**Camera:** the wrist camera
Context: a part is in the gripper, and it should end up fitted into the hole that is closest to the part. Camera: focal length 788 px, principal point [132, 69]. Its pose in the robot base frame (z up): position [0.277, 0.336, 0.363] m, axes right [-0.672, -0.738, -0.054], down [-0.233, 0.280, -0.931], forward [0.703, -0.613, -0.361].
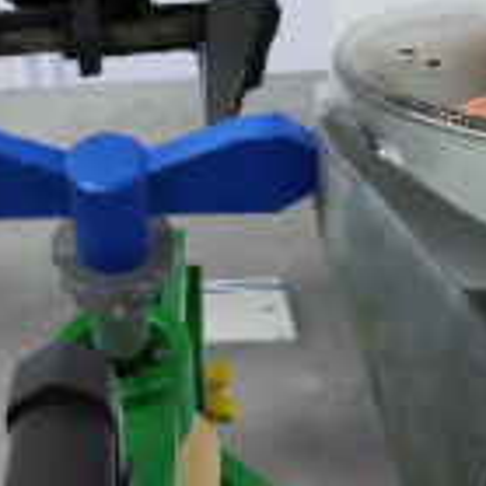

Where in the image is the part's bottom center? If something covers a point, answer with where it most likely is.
[121, 338]

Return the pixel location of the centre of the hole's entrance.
[122, 342]

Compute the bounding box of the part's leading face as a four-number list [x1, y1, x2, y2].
[93, 314, 149, 363]

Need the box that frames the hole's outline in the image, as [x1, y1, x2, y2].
[75, 312, 168, 375]

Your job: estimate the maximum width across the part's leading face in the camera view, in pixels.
56 px

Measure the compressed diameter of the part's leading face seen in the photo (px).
49 px

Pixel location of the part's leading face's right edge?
[149, 336]

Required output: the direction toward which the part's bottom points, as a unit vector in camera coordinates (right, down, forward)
[0.04, 0.80, 0.60]

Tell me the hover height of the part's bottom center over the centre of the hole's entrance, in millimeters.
3 mm

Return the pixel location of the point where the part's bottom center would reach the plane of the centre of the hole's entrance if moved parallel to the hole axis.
[122, 348]

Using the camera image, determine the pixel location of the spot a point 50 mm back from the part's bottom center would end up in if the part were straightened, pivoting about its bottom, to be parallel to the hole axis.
[106, 126]

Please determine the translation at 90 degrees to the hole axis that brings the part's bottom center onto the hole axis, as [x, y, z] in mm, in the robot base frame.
[1.5, -1.3, 0.0]

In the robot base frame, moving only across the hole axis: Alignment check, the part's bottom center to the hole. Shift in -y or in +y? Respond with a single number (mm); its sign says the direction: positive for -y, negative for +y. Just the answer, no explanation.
+1

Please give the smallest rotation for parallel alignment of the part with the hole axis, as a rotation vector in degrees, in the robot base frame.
[10, 12, 0]

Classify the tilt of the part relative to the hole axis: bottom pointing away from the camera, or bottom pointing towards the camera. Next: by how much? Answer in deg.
Away, 15°

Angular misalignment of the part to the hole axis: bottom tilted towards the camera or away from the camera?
Away

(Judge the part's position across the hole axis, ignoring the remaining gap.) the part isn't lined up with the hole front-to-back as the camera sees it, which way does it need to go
back, away from the camera
